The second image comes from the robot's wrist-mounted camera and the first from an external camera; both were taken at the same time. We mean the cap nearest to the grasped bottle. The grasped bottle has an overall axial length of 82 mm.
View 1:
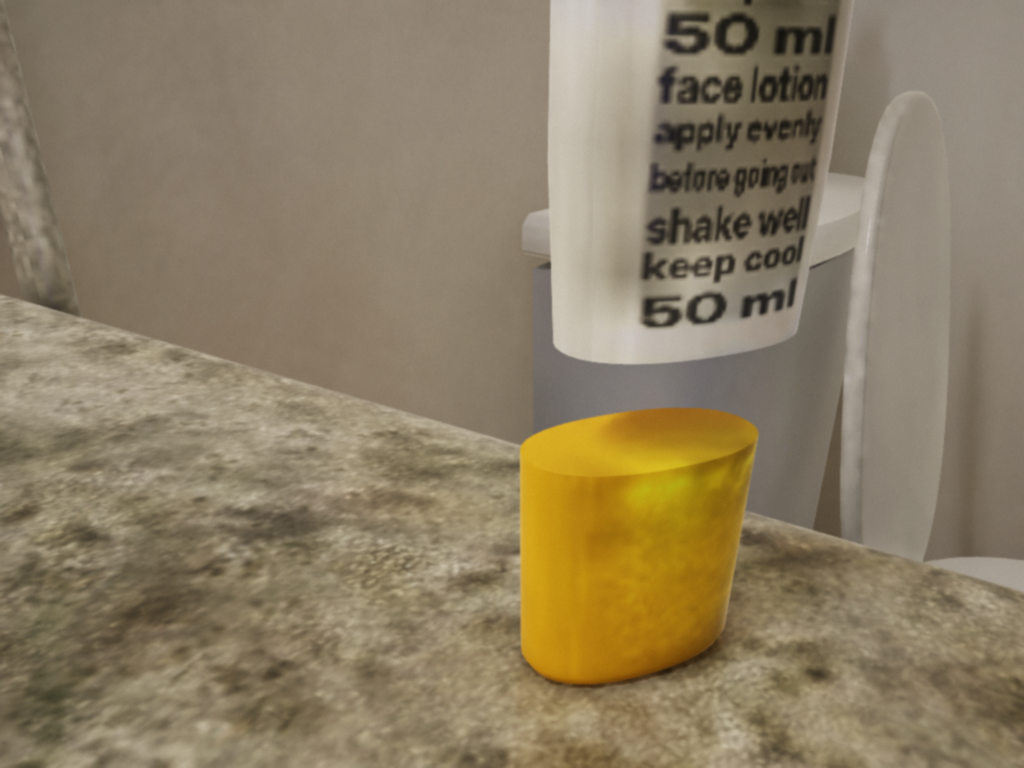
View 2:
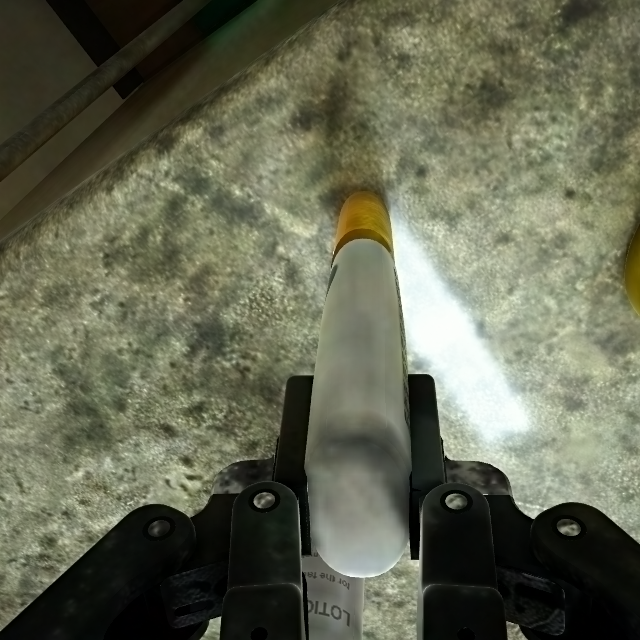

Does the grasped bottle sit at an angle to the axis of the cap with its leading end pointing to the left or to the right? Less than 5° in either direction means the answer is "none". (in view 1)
none
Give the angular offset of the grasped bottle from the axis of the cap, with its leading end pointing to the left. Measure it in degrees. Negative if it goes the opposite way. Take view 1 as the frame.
-1
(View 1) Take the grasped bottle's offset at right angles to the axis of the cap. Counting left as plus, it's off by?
-4 mm
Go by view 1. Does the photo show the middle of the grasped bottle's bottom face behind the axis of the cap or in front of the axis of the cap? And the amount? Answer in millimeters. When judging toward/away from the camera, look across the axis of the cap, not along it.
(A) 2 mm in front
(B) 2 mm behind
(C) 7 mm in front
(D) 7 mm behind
B
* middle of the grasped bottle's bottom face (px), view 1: (678, 334)
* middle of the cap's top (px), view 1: (642, 439)
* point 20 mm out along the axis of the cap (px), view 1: (654, 308)
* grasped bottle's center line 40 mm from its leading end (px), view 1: (704, 37)
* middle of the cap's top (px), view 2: (363, 286)
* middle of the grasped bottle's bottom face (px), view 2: (364, 299)
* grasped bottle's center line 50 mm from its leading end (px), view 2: (361, 409)
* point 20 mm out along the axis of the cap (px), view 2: (362, 319)
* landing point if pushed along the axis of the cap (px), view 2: (365, 274)
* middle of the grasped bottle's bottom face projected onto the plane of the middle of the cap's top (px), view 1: (668, 436)
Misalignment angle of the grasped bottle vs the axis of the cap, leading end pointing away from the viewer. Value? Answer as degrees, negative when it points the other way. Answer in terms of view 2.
-1
